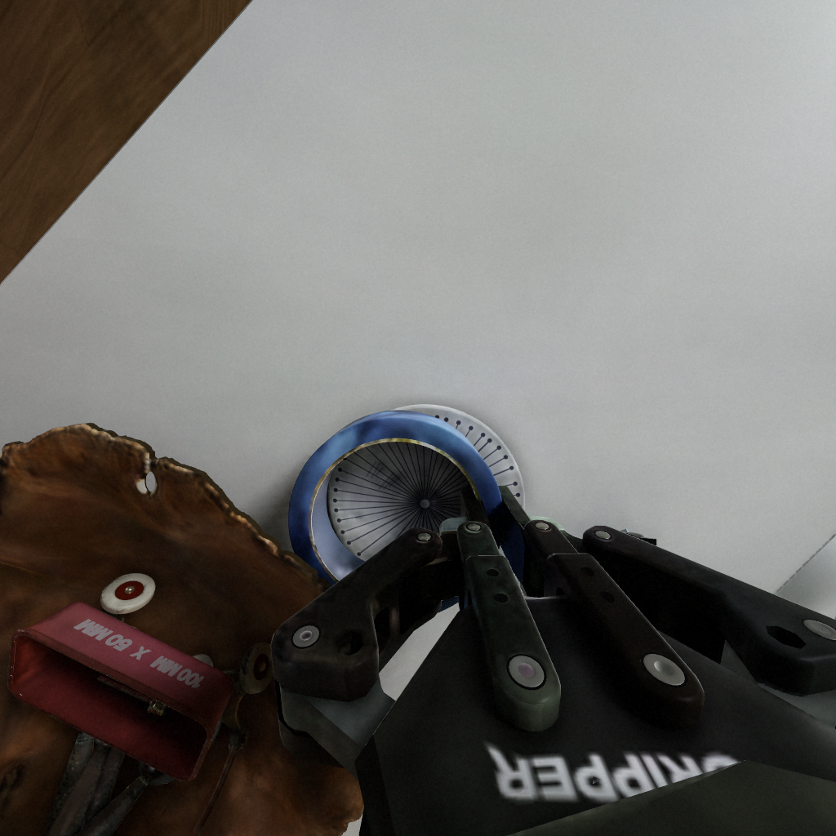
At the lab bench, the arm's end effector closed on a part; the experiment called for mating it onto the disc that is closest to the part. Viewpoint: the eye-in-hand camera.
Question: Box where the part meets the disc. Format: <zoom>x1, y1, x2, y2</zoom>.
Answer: <zoom>260, 270, 670, 680</zoom>
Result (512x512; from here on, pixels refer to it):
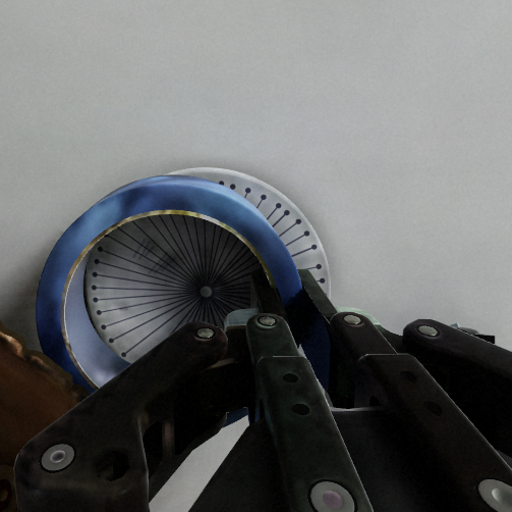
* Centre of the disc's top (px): [205, 292]
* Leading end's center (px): [173, 290]
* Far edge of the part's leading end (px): [150, 394]
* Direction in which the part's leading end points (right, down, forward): [-0.01, -0.15, 0.99]
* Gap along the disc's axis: 0.47 cm
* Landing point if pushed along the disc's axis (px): [175, 285]

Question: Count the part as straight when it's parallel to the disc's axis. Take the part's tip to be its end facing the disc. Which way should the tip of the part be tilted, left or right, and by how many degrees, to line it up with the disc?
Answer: Right, 4.5 degrees

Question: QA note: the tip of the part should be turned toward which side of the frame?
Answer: Right
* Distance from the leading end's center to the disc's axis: 1.30 cm
